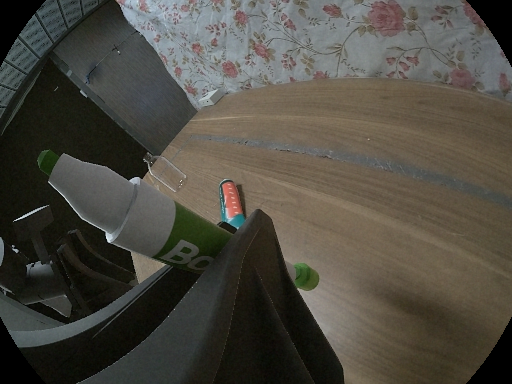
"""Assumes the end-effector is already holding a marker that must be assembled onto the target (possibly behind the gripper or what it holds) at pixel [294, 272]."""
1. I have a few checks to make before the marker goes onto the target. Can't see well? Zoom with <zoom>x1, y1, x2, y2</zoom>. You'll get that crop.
<zoom>240, 240, 340, 340</zoom>
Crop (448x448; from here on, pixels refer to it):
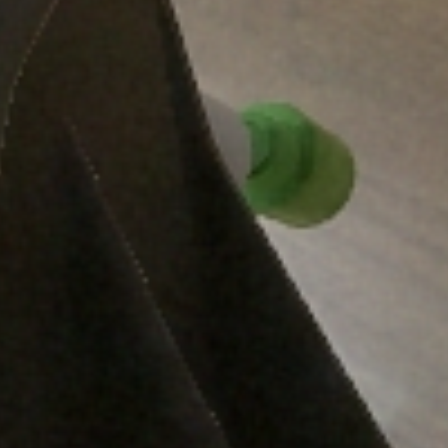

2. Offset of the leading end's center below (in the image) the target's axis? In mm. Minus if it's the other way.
4.9

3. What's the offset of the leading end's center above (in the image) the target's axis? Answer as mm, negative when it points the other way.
-4.9

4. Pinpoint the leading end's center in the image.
(191, 159)

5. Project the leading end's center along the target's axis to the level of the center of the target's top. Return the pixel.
(223, 173)

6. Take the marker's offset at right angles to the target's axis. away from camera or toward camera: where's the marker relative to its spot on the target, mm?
away from camera, 1.1 mm

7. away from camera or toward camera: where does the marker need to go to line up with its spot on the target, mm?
toward camera, 1.1 mm

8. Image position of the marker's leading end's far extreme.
(139, 133)

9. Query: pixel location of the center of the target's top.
(246, 146)

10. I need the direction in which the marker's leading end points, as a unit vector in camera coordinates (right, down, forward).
[0.52, 0.48, 0.71]

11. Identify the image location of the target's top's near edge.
(278, 161)
